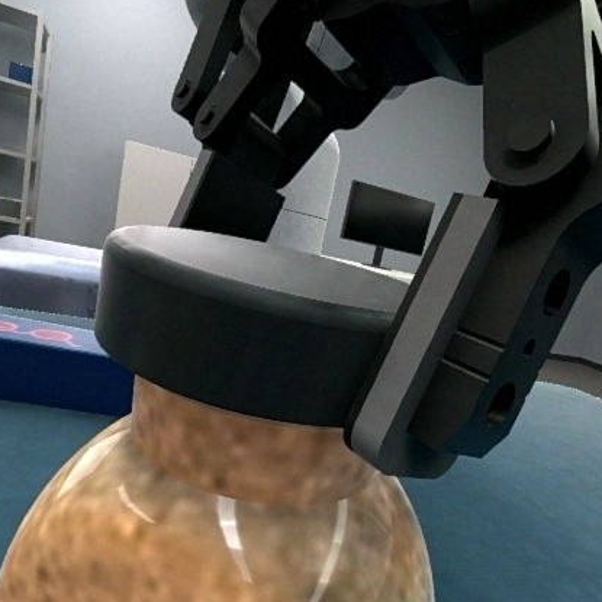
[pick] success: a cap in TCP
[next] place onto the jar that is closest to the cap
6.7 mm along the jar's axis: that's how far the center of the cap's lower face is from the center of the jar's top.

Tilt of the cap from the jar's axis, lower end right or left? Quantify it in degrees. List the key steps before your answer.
Lower end at (275, 348)
10 mm back along its center line: (286, 299)
If it were straight, that would be at (285, 299)
The difference has a component of 1.0 px right
At about 5.26 px/mm, that's 1.0 / 5.26 = 0.2 mm
Its back end leans asin(0.2 / 10) = 1° that way, so its lower end points left
Answer: left, 1 degree
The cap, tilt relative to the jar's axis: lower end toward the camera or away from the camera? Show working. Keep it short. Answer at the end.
If it were straight, the cap would be seen about 76° from end-on
It's seen about 73° from end-on
Its back end leans 76 - 73 = 3° toward the camera, so its lower end points away from the camera
Answer: away
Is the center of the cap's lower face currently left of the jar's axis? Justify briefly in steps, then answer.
Lower end at (275, 348), jar at (273, 373)
Gap along the axis ≈ 6.7 mm
Pushed straight on, it lands at (268, 381)
Its miss has a component of 3.0 px left
Scale that way ≈ 4.92 px/mm
Offset = 3.0 / 4.92 = 0.6 mm
Answer: yes
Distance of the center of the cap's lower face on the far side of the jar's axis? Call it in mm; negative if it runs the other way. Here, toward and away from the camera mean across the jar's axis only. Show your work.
Lower end at (275, 348), jar at (273, 373)
Gap along the axis ≈ 6.7 mm
Pushed straight on, it lands at (268, 381)
Its miss has a component of 8.1 px toward the camera
Scale that way ≈ 1.45 px/mm
Offset = 8.1 / 1.45 = 5.6 mm
Answer: -5.6
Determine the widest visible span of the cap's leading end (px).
350 px
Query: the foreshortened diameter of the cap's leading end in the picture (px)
109 px
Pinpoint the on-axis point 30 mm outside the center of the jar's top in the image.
(302, 230)
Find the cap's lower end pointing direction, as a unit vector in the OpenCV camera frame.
[-0.24, 0.94, 0.26]
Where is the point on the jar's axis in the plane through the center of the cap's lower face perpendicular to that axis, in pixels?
(279, 343)
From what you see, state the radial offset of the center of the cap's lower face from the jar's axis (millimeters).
5.6 mm
